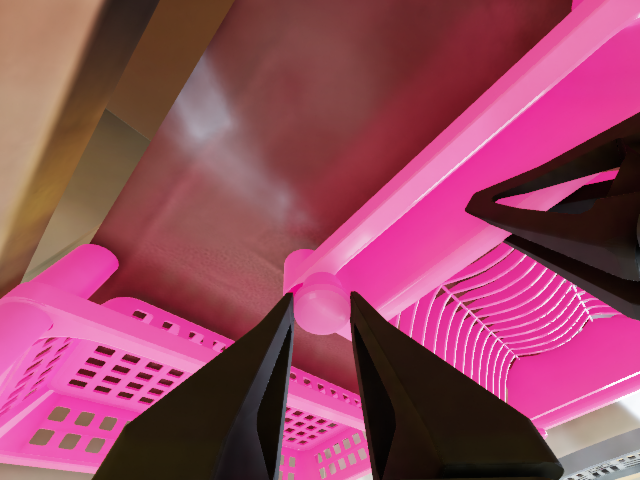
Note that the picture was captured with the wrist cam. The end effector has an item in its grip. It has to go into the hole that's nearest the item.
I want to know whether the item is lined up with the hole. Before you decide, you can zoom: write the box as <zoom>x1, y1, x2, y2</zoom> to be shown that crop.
<zoom>250, 230, 380, 360</zoom>
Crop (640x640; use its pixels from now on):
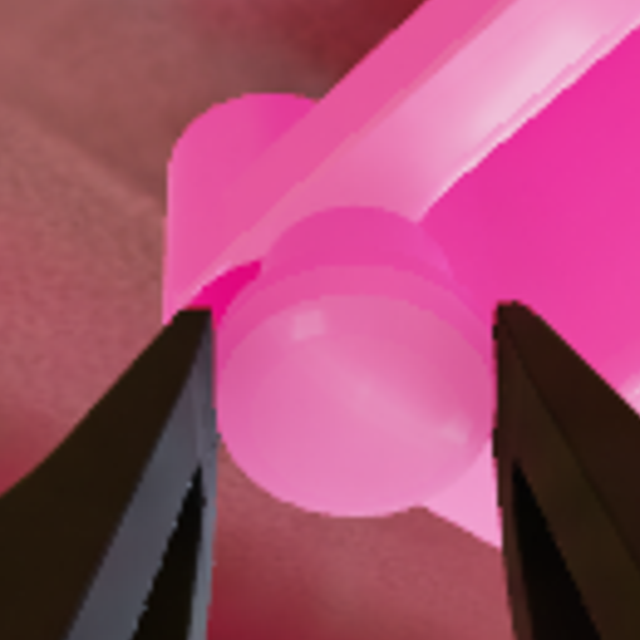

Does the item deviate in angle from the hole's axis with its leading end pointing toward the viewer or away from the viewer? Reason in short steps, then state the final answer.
Leading end at (355, 290)
20 mm back along its center line: (355, 410)
If it were straight, that would be at (379, 431)
The difference has a component of 21.3 px toward the viewer
At about 6.97 px/mm, that's 21.3 / 6.97 = 3.1 mm
Its rear end leans asin(3.1 / 20) = 9° that way, so its leading end points away from the viewer
Answer: away

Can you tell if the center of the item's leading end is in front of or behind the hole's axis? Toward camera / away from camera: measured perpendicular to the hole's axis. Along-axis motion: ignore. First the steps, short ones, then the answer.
Leading end at (355, 290), hole at (280, 331)
Gap along the axis ≈ 5.6 mm
Pushed straight in, it lands at (349, 257)
Its miss has a component of 64.1 px toward the viewer
Scale that way ≈ 6.22 px/mm
Offset = 64.1 / 6.22 = 10.3 mm
Answer: in front
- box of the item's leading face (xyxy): [257, 205, 453, 369]
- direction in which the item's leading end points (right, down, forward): [0.01, -0.39, 0.92]
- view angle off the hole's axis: 45°
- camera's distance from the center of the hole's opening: 14.5 cm
